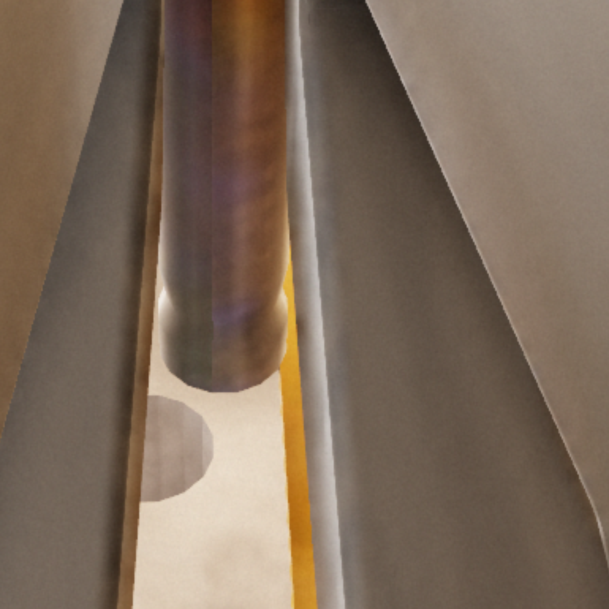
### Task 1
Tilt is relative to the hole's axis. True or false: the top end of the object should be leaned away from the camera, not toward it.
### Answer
True
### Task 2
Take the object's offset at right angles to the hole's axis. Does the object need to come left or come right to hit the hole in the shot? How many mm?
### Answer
Left, 5 mm
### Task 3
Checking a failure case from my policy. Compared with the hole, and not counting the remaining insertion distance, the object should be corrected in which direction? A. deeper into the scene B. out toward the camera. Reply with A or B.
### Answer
A
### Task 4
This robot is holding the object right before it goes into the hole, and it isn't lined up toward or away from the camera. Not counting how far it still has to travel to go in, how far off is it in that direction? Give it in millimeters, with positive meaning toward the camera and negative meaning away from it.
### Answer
+3 mm
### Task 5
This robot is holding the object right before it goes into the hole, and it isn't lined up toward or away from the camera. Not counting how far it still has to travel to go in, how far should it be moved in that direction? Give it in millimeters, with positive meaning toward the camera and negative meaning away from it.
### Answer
-3 mm
